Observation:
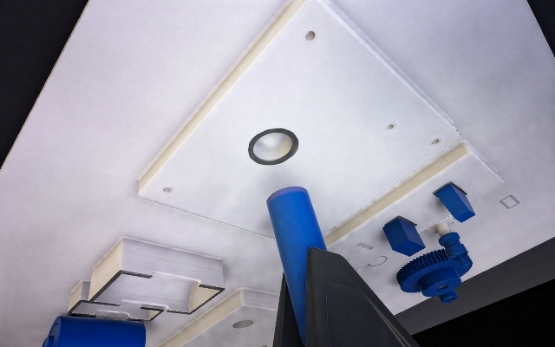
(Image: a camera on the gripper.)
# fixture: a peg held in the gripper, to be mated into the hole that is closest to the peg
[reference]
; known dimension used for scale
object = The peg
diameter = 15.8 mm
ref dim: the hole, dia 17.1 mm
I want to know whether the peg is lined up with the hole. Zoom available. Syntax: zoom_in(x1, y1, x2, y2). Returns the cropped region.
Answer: zoom_in(150, 90, 360, 300)
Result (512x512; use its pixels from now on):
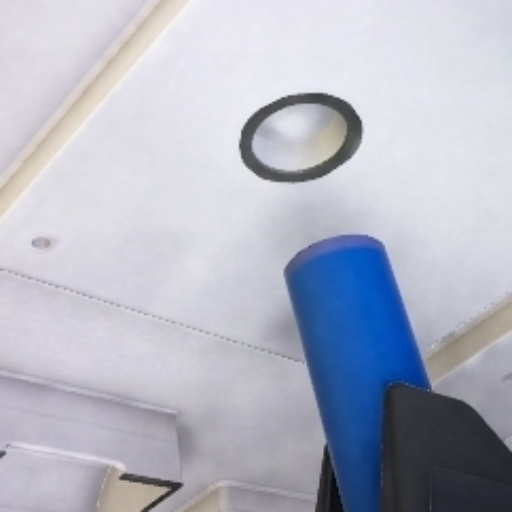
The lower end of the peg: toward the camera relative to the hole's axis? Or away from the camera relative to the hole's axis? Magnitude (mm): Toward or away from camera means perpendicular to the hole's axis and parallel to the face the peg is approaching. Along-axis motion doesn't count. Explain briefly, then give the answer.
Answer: Leading end at (334, 260), hole at (300, 140)
Gap along the axis ≈ 29.7 mm
Pushed straight in, it lands at (297, 125)
Its miss has a component of 15.5 px toward the camera
Scale that way ≈ 4.06 px/mm
Offset = 15.5 / 4.06 = 3.8 mm
So: toward, 3.8 mm
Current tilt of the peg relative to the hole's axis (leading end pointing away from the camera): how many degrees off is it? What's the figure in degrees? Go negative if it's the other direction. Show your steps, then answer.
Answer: If it were straight, the peg would be seen about 54° from end-on
It's seen about 63° from end-on
Its back end leans 63 - 54 = 9° away from the camera, so its leading end points toward the camera
So: -9
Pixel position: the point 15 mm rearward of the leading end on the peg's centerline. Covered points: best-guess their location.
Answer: (361, 351)
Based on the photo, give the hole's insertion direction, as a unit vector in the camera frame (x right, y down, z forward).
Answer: [-0.20, -0.74, 0.64]
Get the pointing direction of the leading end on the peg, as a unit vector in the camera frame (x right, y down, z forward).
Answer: [-0.24, -0.83, 0.51]
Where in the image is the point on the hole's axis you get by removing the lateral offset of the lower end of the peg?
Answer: (337, 275)
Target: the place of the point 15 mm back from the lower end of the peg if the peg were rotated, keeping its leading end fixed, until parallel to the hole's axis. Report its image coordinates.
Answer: (357, 345)
